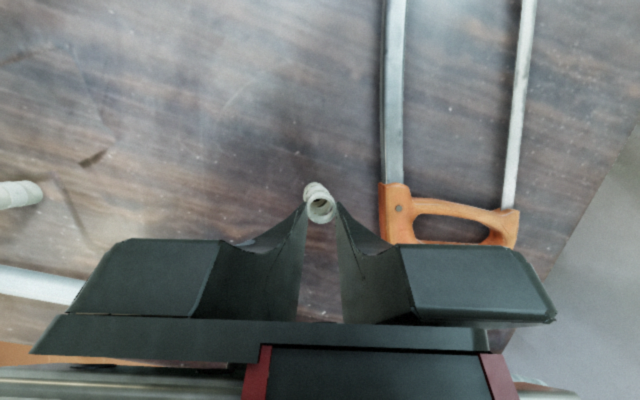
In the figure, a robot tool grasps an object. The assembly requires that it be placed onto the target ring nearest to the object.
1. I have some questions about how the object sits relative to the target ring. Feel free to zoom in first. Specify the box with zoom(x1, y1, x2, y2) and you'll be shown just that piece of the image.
zoom(280, 150, 380, 250)
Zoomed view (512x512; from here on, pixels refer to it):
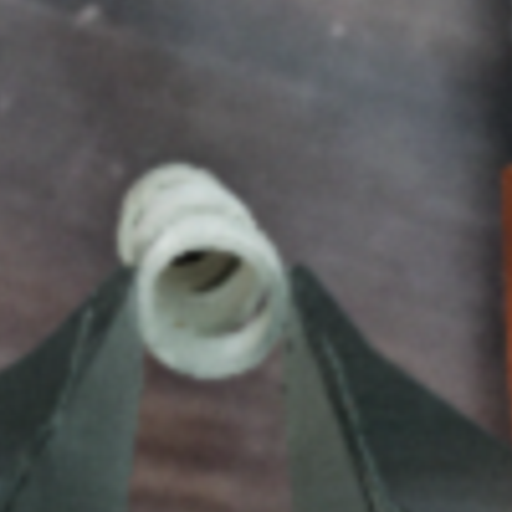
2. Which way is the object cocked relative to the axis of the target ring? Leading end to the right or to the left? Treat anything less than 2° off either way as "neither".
Right
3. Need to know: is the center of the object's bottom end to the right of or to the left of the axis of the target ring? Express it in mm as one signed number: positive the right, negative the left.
1.7
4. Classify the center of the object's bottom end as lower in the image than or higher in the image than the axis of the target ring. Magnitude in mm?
Lower, 0.4 mm
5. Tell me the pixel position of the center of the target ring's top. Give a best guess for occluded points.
(198, 272)
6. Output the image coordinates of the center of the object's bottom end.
(211, 283)
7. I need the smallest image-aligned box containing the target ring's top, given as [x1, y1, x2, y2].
[129, 204, 267, 338]
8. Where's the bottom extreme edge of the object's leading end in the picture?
(211, 350)
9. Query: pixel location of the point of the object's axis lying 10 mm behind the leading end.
(209, 306)
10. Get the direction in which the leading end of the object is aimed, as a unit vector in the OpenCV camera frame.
[0.04, -0.30, 0.95]
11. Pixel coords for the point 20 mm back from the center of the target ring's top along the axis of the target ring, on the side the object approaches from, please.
(205, 309)
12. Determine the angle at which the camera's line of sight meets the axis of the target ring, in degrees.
14.7°
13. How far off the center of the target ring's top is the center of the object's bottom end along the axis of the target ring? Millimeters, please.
Unclear when looking along the axis: probably 0 to 9 mm. A side view would help.
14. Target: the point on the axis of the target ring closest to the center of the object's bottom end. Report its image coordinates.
(200, 280)
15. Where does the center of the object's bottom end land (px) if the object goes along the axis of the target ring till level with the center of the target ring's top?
(209, 274)
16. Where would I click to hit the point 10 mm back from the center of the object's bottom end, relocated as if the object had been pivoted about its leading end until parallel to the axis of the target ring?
(216, 302)
